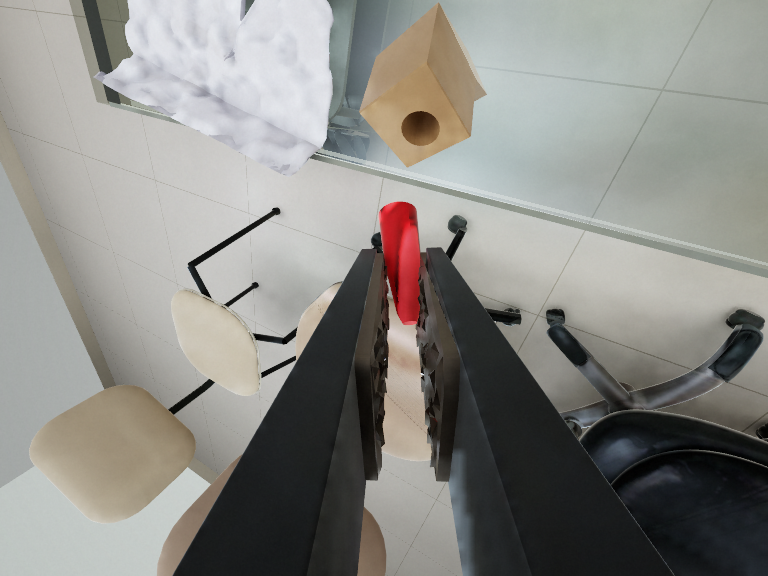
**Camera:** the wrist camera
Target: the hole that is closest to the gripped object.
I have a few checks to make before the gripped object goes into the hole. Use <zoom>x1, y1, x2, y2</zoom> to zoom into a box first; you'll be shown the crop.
<zoom>230, 50, 600, 420</zoom>
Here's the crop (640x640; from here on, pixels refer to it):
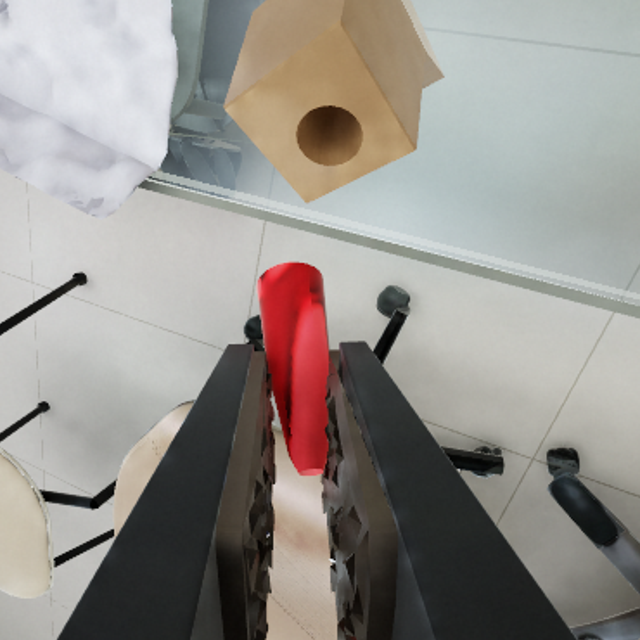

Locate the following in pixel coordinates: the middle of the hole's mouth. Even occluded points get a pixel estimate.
(329,137)

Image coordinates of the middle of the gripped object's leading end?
(290,284)

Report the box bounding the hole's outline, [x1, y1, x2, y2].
[296, 105, 362, 165]

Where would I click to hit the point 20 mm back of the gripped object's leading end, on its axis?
(302,393)

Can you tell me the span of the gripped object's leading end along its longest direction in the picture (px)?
67

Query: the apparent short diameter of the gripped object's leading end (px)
42

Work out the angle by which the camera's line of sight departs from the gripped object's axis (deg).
53

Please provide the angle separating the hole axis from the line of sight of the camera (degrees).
38

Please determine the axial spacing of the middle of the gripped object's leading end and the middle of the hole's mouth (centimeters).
3.26

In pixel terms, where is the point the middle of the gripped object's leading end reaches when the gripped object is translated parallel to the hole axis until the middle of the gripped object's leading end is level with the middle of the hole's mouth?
(317,144)

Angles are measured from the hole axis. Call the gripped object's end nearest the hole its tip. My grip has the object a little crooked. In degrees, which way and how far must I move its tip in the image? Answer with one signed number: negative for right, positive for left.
-14°

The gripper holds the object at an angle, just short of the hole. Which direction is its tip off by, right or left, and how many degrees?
Left, 14 degrees

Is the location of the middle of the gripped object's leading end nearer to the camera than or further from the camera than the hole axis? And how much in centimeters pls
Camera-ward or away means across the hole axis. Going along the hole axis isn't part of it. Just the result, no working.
0.19 cm further

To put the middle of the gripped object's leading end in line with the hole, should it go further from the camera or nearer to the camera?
nearer
